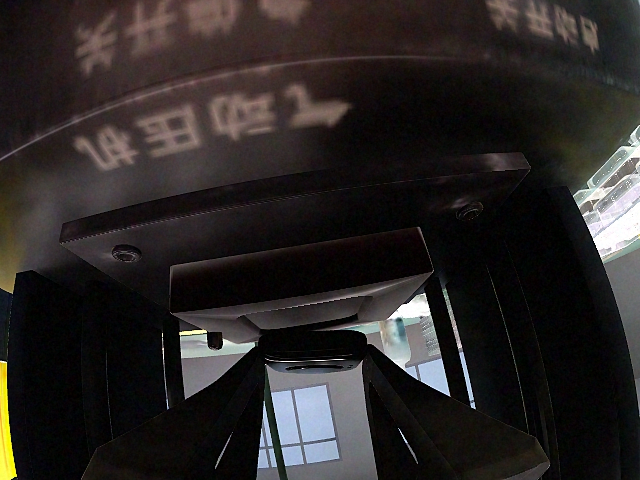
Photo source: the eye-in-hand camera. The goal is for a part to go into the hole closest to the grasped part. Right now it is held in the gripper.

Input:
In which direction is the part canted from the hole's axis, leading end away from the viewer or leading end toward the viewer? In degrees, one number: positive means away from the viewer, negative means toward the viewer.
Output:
5
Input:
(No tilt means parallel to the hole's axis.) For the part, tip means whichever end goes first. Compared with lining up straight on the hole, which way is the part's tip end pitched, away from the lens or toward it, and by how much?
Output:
Away from the lens, 5°
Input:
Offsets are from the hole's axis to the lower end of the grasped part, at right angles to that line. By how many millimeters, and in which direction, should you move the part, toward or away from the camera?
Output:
3.8 mm toward the camera
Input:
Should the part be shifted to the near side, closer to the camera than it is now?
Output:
Yes
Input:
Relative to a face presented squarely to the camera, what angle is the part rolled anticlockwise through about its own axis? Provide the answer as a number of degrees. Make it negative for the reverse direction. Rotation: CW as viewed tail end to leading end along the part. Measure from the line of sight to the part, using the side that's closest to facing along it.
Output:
2
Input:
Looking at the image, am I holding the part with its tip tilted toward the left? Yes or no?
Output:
No
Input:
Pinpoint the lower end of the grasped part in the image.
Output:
[313, 343]
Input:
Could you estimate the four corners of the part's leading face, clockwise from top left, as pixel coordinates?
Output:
[254, 330], [368, 326], [356, 350], [274, 353]
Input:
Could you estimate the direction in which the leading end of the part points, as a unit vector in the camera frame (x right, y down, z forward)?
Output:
[-0.04, -0.86, 0.51]
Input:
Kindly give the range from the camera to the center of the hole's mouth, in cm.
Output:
12.2 cm
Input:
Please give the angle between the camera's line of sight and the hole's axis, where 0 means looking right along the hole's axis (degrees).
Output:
79
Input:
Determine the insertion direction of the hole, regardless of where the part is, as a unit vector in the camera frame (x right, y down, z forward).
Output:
[-0.17, -0.89, 0.43]
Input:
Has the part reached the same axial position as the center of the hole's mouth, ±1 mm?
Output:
no
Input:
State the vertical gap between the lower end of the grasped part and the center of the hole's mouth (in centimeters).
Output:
0.87
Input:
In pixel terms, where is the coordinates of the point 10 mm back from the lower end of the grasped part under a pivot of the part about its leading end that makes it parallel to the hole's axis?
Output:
[317, 367]
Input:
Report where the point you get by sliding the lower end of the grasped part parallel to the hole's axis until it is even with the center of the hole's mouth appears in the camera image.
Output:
[310, 322]
